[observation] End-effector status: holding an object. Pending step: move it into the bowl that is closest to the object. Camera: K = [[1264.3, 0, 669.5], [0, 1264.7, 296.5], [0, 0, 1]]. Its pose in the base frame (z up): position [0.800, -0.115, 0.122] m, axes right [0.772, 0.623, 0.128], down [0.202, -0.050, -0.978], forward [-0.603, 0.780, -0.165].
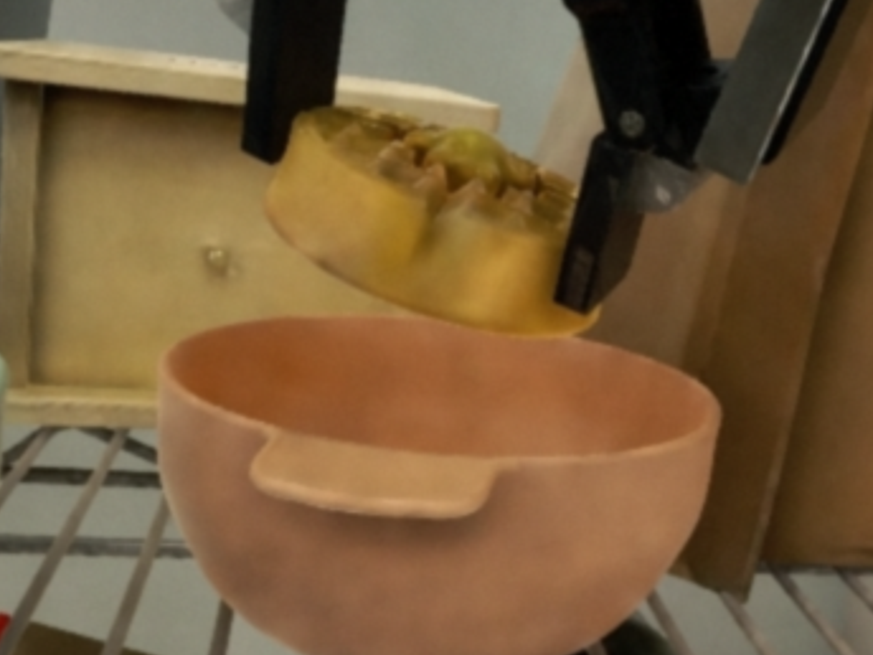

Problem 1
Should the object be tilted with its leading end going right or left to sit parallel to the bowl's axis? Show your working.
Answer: Leading end at [433, 264]
30 mm back along its center line: [479, 134]
If it were straight, that would be at [446, 124]
The difference has a component of 33.7 px right
At about 4.85 px/mm, that's 33.7 / 4.85 = 6.9 mm
Its rear end leans asin(6.9 / 30) = 13° that way, so its leading end points left
Final answer: right

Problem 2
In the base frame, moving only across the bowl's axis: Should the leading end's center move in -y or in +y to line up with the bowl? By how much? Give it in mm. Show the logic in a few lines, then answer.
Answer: Move right ≈ 6.2 mm, along [0.67, 0.74, 0.00]
Move away from the camera ≈ -0.7 mm, along [-0.74, 0.67, 0.00]
y: 6.2 × 0.74 + -0.7 × 0.67 = 4.1 mm
Final answer: +y, 4.1 mm

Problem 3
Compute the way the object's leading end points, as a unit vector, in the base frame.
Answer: [-0.26, -0.07, -0.96]

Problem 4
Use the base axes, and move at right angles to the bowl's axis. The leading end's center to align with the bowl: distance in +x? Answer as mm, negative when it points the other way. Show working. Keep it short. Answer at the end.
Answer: Move right ≈ 6.2 mm, along [0.67, 0.74, 0.00]
Move away from the camera ≈ -0.7 mm, along [-0.74, 0.67, 0.00]
x: 6.2 × 0.67 + -0.7 × -0.74 = 4.7 mm
Final answer: 4.7

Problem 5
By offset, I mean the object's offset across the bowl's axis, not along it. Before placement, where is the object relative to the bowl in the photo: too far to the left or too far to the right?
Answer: It's too far to the left.

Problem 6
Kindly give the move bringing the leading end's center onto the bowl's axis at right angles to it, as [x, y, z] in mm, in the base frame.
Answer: [4.7, 4.1, 0.0]

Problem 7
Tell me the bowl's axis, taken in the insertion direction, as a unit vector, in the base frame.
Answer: [0.00, 0.00, -1.00]

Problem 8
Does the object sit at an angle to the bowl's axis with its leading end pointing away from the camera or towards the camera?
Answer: away

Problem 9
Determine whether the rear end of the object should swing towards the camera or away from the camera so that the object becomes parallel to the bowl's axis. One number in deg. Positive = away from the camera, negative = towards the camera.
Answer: 9
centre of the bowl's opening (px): [451, 373]
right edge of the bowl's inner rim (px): [707, 396]
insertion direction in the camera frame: [-0.13, 0.98, 0.17]
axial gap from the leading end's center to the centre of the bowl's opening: 23.6 mm
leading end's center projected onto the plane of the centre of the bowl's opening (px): [422, 370]
